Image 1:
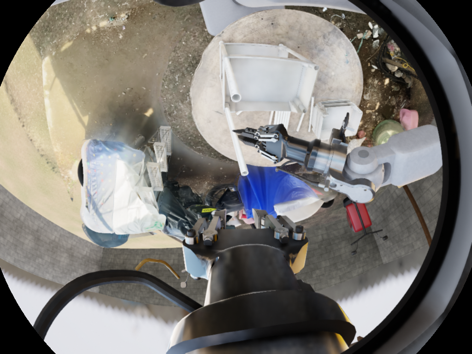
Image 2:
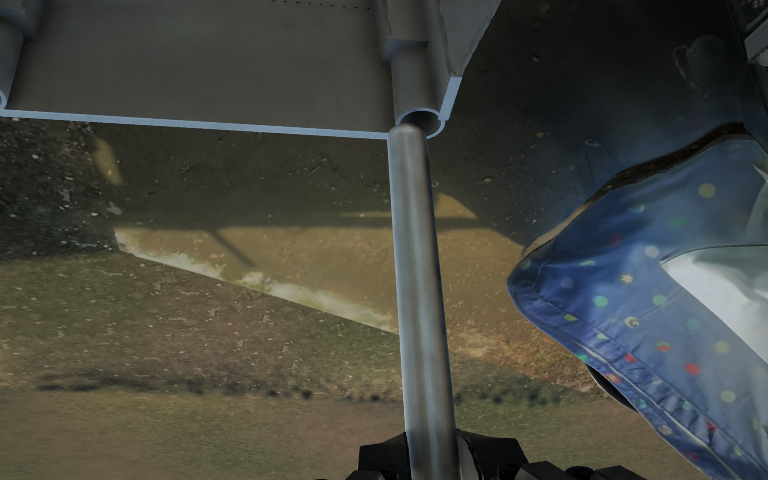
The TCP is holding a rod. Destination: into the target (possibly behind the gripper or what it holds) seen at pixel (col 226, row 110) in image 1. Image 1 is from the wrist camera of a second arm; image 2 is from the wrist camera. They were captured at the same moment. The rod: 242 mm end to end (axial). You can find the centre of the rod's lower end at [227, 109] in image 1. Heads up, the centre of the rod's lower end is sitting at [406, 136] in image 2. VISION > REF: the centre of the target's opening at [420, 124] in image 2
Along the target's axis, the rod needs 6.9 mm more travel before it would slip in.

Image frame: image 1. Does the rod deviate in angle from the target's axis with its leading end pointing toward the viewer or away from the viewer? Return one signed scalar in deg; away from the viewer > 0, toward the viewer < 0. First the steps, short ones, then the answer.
If it were straight, the rod would be seen about 30° from end-on
It's seen about 30° from end-on
Its back end leans 30 - 30 = 0°
So: 0
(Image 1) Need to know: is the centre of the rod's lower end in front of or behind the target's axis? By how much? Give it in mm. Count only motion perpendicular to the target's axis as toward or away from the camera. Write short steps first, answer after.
Image 1: leading end at [227, 109], target at [226, 110]
Image 2: leading end at [406, 136], target at [420, 124]
Let g be the gap along the axis, d the offset away from image 1's camera, and s the offset to the right in image 1
s ≈ 1.7 mm
In image 1 it looks -1.3 mm out along the axis: 0.51 g + 0.86 d = -1.3
In image 2 it looks 3.7 mm out along the axis: 0.77 g + 0.09 d - 0.63 s = 3.7
Solving: g = 6.8 mm, d = -5.6 mm
So: 5.6 mm in front
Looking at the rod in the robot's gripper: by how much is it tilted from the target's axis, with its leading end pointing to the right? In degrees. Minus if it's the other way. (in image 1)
-4
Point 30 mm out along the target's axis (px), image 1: [227, 115]
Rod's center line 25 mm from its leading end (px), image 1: [228, 113]
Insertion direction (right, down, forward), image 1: [-0.11, -0.79, 0.61]
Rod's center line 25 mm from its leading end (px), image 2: [411, 189]
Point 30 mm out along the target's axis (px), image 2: [426, 191]
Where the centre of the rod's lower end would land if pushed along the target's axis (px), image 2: [405, 121]
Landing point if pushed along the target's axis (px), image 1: [226, 108]
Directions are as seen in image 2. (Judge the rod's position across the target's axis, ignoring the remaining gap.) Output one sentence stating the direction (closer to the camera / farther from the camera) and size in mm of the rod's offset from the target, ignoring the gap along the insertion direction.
The rod is 2.3 mm closer to the camera.
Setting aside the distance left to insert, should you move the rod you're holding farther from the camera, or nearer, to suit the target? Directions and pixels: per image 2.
Farther
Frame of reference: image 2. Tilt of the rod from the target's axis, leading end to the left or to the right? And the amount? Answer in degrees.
0°
